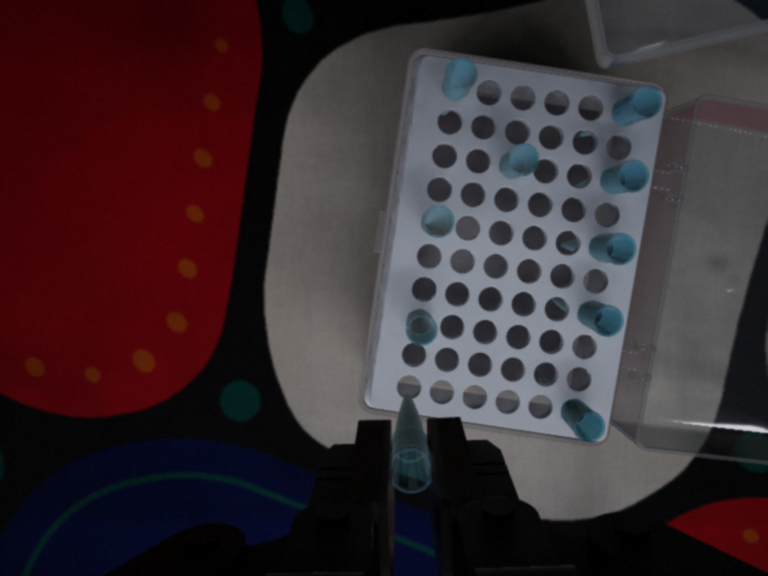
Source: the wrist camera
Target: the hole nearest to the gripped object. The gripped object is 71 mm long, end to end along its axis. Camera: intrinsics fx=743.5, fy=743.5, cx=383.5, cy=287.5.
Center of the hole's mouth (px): [409, 386]
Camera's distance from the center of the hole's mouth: 23.9 cm
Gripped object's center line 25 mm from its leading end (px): [408, 415]

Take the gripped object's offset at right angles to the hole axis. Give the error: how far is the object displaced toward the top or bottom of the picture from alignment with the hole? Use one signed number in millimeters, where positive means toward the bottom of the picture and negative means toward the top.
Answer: -1.7 mm

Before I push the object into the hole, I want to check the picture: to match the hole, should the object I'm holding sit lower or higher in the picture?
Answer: lower
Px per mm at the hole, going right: 3.1
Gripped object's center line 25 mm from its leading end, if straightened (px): [409, 417]
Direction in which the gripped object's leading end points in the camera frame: [0.02, -0.06, 1.00]

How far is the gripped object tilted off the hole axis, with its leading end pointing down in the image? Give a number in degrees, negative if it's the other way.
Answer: 1
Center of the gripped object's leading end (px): [407, 396]
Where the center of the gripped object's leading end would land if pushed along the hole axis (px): [405, 381]
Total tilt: 1 degree
